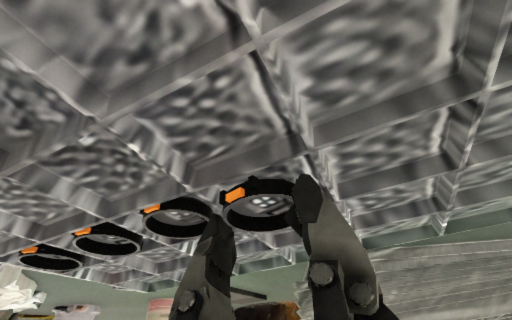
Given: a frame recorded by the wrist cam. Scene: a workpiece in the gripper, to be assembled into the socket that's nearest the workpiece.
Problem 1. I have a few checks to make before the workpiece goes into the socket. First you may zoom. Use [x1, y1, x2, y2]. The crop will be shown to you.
[110, 30, 400, 320]
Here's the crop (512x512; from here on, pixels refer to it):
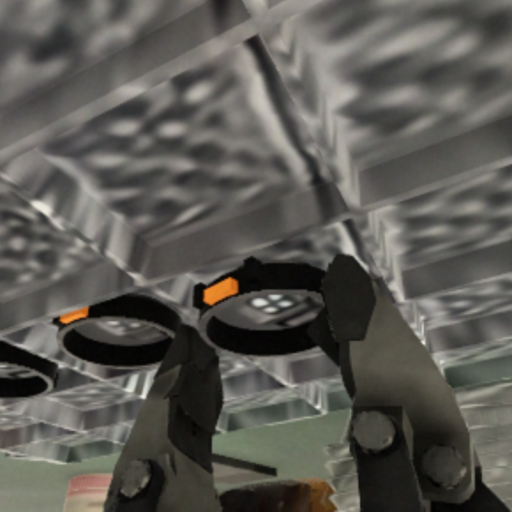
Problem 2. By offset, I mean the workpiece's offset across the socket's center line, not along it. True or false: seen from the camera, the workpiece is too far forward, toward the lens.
True
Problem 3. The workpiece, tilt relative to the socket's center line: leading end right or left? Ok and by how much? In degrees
0 deg
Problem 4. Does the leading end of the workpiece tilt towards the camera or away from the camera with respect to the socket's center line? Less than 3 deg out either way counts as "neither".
neither
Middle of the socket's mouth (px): x=282, y=293
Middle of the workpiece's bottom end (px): x=271, y=295
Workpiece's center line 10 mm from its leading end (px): x=274, y=323
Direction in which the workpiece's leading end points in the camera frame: [-0.05, -0.78, 0.62]
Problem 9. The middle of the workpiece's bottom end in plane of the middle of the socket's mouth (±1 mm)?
No
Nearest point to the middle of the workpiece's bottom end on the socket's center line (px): x=283, y=302
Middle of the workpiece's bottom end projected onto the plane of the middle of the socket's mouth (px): x=270, y=286
